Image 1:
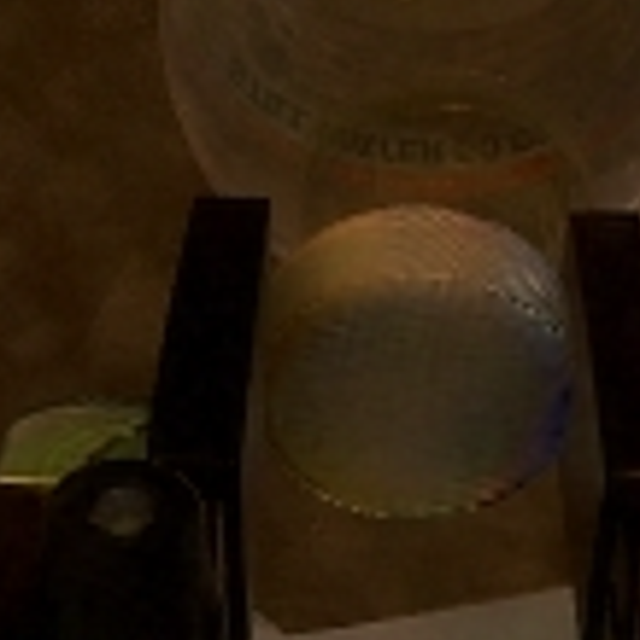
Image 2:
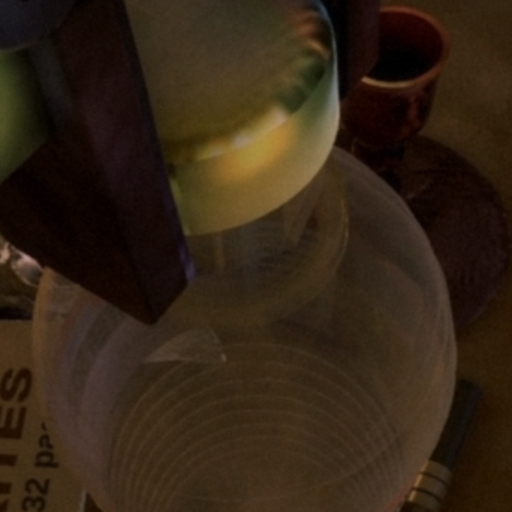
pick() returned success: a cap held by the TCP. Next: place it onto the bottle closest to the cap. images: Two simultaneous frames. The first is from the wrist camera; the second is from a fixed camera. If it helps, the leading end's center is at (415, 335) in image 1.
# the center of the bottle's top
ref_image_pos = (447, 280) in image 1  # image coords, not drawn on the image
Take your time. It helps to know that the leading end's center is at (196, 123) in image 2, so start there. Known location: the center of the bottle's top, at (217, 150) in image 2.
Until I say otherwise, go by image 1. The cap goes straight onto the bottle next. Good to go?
Not yet. Swing the cap's rear end 4° away from the viewer, pivoting on its leading end. Move the cap 3 mm to the right. Then slide it straight on.
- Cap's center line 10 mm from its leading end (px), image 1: (417, 405)
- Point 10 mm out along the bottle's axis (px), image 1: (450, 351)
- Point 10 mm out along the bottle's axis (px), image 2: (210, 87)
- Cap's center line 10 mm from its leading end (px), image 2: (180, 49)
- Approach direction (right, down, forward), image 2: [0.13, 0.49, 0.86]
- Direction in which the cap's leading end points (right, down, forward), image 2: [0.18, 0.52, 0.83]
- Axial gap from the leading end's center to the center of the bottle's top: 8 mm
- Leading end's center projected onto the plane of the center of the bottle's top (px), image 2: (202, 170)
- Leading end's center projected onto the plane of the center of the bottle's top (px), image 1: (414, 281)
